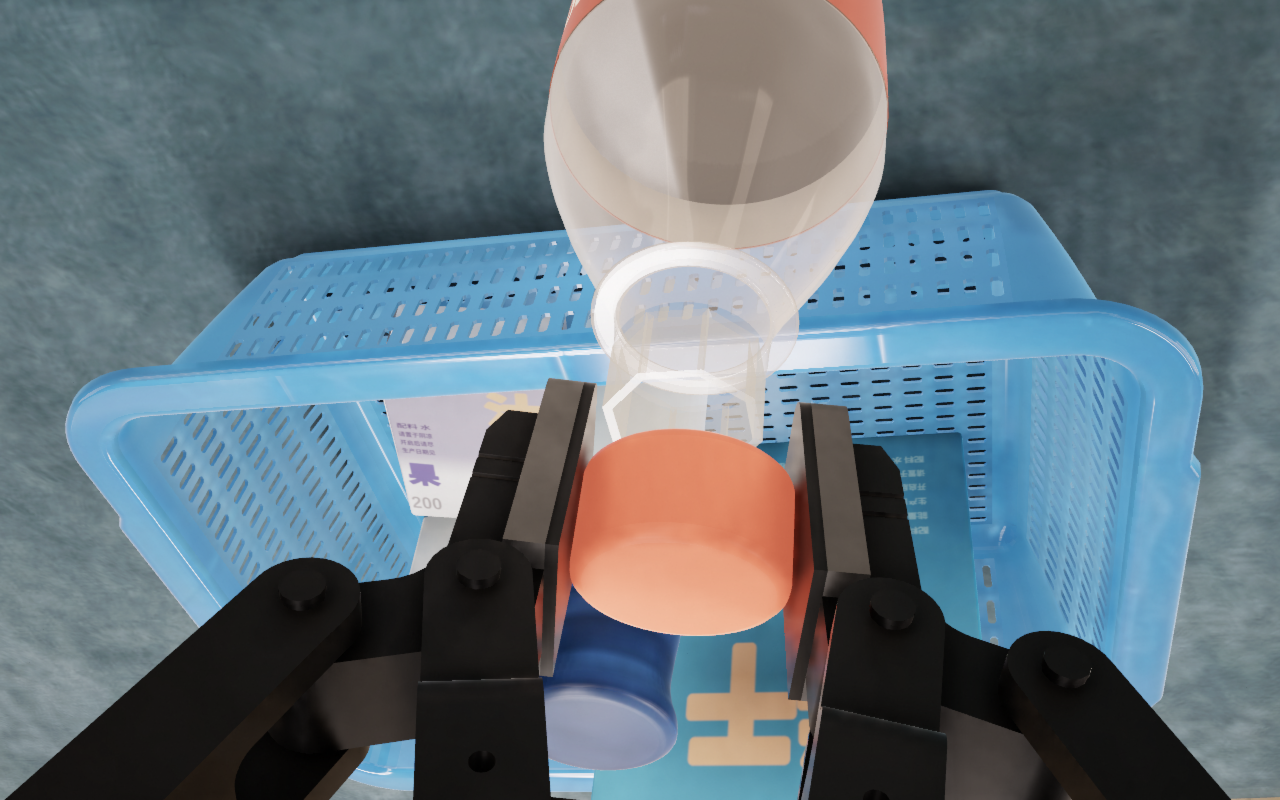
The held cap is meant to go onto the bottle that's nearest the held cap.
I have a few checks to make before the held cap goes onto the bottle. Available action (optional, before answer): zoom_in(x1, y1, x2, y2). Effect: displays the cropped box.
zoom_in(490, 290, 900, 700)
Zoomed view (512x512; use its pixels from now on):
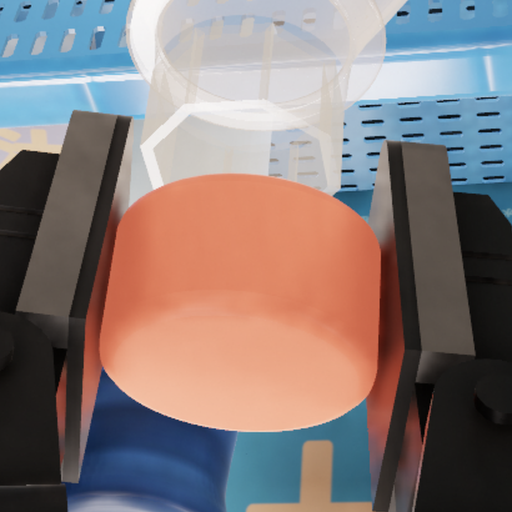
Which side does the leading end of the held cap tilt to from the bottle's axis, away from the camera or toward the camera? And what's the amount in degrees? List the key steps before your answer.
If it were straight, the held cap would be seen about 51° from end-on
It's seen about 58° from end-on
Its back end leans 58 - 51 = 7° away from the camera, so its leading end points toward the camera
Answer: toward, 7°
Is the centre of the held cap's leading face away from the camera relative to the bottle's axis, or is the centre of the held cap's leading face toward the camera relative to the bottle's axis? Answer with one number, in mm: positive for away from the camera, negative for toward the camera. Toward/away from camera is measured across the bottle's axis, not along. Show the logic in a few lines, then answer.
Leading end at (248, 241), bottle at (240, 168)
Gap along the axis ≈ 13.4 mm
Pushed straight on, it lands at (256, 151)
Its miss has a component of 18.3 px toward the camera
Scale that way ≈ 5.68 px/mm
Offset = 18.3 / 5.68 = 3.2 mm
Answer: -3.2
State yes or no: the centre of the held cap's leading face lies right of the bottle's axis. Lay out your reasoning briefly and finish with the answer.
Leading end at (248, 241), bottle at (240, 168)
Gap along the axis ≈ 13.4 mm
Pushed straight on, it lands at (256, 151)
Its miss has a component of 14.4 px right
Scale that way ≈ 8.56 px/mm
Offset = 14.4 / 8.56 = 1.7 mm
Answer: yes
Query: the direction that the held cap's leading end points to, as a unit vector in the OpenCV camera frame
[0.10, -0.81, 0.58]
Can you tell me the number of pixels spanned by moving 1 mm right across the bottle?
8.5
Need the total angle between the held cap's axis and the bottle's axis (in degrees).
7°
